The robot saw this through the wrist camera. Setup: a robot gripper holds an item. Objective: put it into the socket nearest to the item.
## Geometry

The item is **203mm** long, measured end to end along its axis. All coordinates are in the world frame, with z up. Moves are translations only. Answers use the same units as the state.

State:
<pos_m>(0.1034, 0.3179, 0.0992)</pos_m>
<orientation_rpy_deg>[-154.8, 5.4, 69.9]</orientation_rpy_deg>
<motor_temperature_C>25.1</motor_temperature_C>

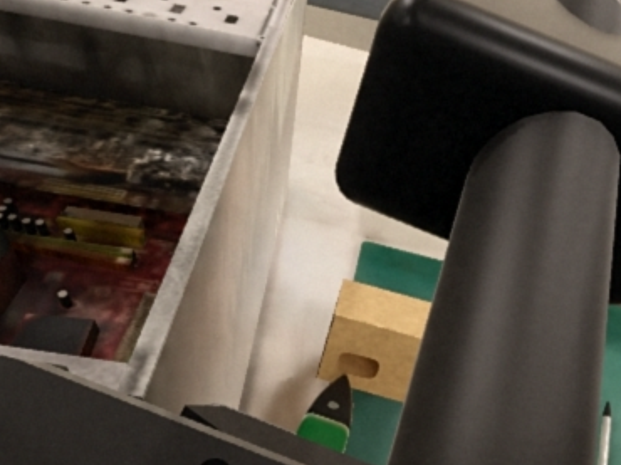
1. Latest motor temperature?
25.1 C
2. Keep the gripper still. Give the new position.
(0.1034, 0.3179, 0.0992)
